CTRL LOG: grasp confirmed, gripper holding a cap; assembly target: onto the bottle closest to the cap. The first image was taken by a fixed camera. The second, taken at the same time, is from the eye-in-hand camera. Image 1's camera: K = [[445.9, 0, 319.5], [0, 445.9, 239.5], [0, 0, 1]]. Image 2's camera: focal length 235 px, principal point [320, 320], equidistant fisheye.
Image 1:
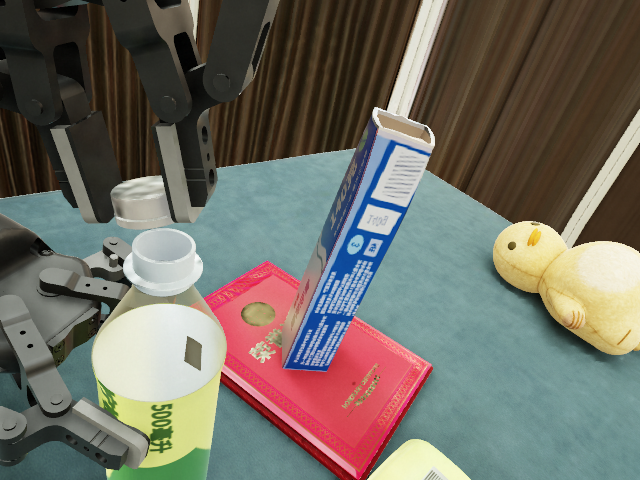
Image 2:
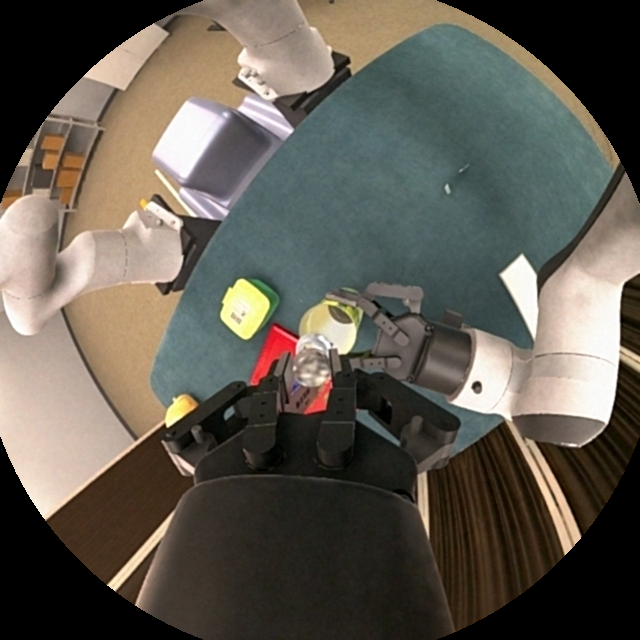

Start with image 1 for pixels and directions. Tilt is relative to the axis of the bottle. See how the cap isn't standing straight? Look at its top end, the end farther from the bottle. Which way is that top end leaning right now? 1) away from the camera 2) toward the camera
1

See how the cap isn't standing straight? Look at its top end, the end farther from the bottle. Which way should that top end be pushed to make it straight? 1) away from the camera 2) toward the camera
2

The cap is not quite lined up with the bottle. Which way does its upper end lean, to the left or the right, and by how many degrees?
To the left, 12°

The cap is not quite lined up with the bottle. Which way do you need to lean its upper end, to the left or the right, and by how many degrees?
To the right, 12°

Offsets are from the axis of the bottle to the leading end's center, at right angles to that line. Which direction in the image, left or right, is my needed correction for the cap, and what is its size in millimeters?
Right, 4.3 mm

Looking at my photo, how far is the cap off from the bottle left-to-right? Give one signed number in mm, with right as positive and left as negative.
-4.3 mm

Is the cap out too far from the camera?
Yes

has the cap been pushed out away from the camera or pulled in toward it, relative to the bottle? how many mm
pushed out away from the camera, 2.5 mm

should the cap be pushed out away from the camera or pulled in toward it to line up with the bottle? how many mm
pulled in toward the camera, 2.5 mm
